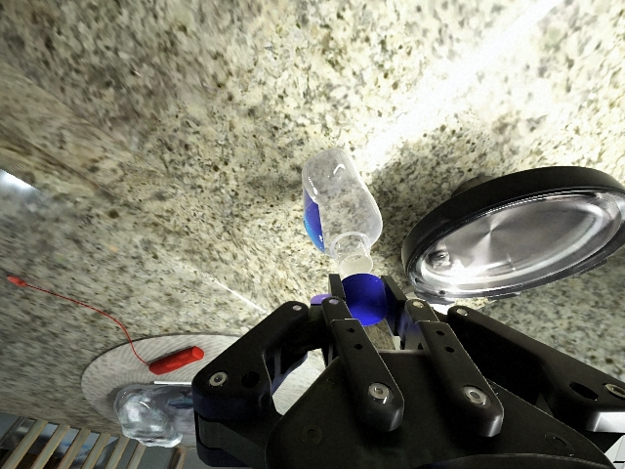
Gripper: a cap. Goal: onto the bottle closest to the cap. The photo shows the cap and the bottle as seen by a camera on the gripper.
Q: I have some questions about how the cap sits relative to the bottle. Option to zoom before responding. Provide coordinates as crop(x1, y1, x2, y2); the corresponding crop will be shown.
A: crop(280, 220, 400, 340)
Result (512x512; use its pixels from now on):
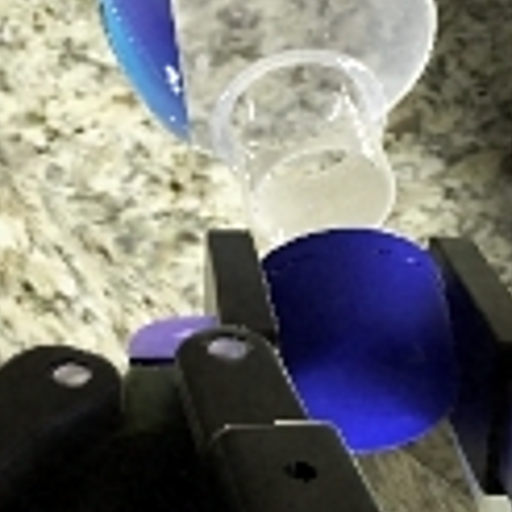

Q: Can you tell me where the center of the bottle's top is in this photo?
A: [320, 200]

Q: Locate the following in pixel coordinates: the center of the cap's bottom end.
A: [341, 291]

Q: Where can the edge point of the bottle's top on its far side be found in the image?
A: [334, 251]

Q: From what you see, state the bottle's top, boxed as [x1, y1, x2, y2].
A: [245, 142, 395, 253]

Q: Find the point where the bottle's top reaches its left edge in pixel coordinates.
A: [246, 219]

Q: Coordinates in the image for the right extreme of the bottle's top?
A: [396, 180]

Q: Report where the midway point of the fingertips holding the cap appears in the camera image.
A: [332, 291]

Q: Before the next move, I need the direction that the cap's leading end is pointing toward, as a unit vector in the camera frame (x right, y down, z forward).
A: [0.03, -0.64, 0.76]

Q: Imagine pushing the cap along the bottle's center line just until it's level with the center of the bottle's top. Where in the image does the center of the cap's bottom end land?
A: [318, 209]

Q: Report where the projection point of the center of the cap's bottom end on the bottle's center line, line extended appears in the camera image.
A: [343, 281]

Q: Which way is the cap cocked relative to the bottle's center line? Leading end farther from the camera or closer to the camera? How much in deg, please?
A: Closer, 4°

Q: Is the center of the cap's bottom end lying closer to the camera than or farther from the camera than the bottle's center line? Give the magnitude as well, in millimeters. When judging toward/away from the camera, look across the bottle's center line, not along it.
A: Farther, 2.1 mm

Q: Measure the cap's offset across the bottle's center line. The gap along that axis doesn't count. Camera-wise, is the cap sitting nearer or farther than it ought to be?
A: farther
